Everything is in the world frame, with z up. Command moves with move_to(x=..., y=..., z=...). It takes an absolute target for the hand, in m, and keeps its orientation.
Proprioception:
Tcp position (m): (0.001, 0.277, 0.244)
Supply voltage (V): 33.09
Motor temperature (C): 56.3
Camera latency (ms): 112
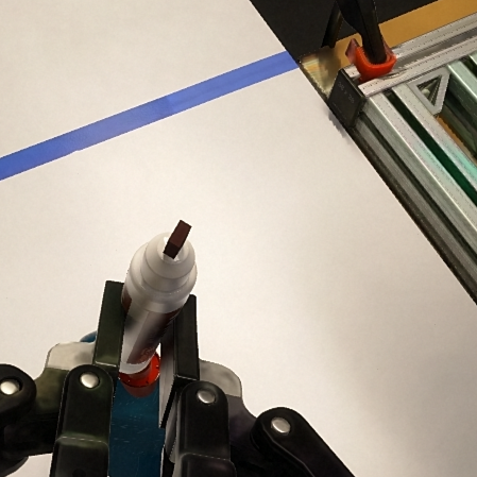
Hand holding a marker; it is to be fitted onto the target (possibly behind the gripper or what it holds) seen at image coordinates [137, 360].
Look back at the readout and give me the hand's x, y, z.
(0.001, 0.277, 0.244)
